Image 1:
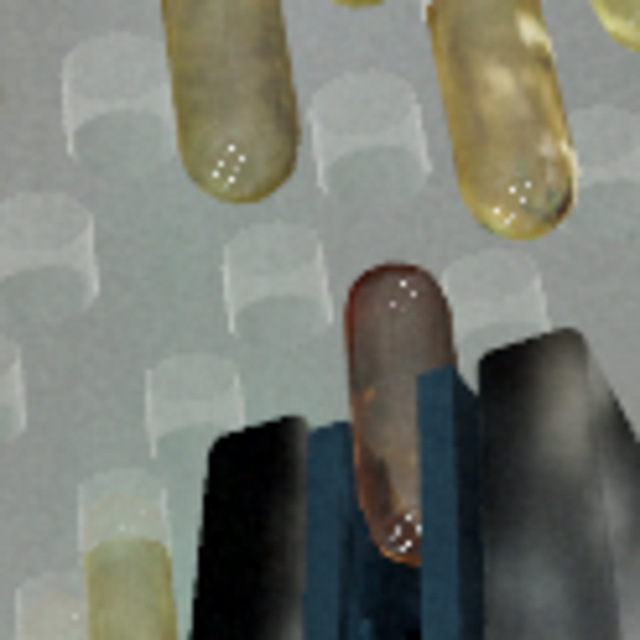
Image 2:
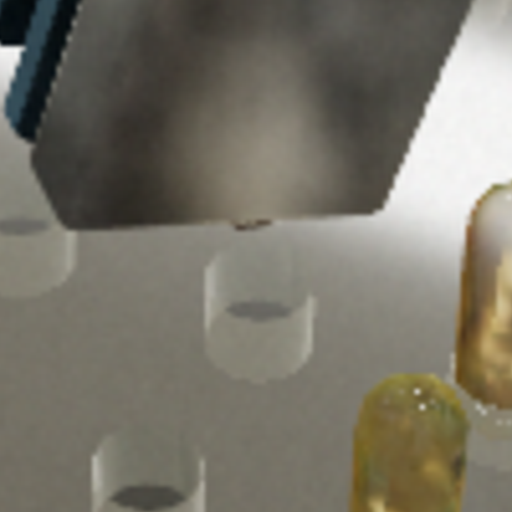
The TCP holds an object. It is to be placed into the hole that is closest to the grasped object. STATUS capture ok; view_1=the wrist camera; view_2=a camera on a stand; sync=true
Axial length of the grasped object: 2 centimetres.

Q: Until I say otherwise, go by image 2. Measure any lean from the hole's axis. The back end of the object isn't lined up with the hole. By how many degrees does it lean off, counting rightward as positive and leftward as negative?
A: +7.8°
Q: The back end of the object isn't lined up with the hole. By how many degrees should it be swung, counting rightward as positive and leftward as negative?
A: -7.8°
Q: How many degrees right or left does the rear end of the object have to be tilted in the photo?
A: 7.8° left.
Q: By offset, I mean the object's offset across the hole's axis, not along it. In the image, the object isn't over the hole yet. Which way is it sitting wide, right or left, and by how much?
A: Left, 1.5 mm
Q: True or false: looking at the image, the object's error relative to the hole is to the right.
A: False
